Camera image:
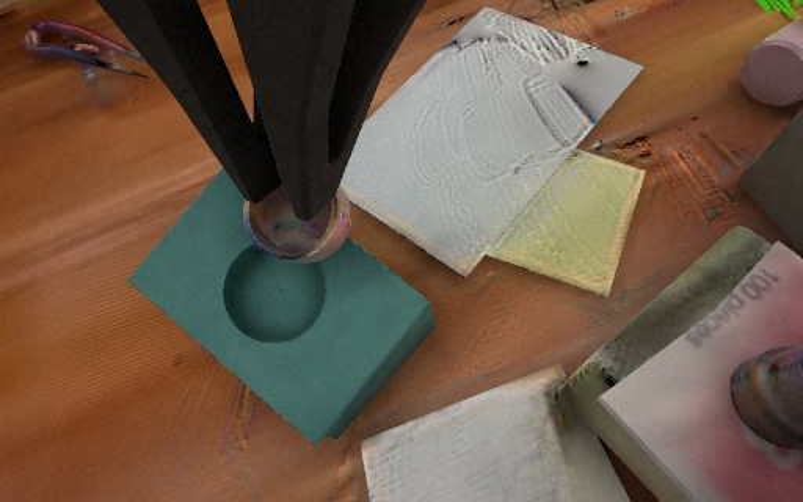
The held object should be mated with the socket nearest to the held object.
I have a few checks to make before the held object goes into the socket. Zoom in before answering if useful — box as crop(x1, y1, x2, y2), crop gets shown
crop(100, 90, 480, 470)
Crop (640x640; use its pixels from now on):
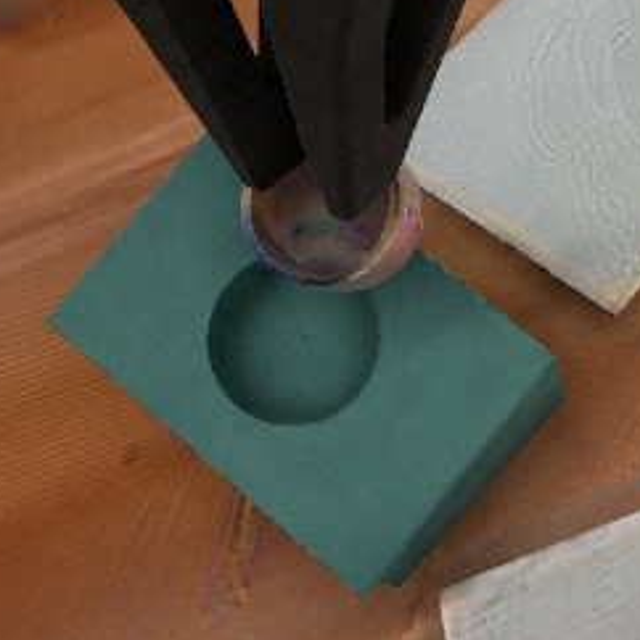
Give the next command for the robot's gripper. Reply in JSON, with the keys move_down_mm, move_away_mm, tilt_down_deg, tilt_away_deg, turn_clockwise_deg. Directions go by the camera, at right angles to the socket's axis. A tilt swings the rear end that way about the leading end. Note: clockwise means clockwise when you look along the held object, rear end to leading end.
{"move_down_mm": 23.9, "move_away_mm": 4.6, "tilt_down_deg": -4, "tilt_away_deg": -7, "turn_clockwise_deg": 0}
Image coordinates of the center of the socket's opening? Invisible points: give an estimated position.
(292, 337)
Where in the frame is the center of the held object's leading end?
(349, 214)
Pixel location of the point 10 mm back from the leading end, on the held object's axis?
(325, 205)
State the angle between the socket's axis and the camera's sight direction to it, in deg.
18°
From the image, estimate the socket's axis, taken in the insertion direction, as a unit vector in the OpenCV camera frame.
[0.05, 0.11, 0.99]
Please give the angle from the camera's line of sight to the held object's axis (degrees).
24°
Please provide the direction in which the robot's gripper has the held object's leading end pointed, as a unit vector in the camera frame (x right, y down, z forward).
[0.19, 0.08, 0.98]
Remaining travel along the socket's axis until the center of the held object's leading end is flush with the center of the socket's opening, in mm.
9.0 mm
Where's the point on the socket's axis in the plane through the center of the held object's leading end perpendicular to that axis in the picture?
(276, 336)
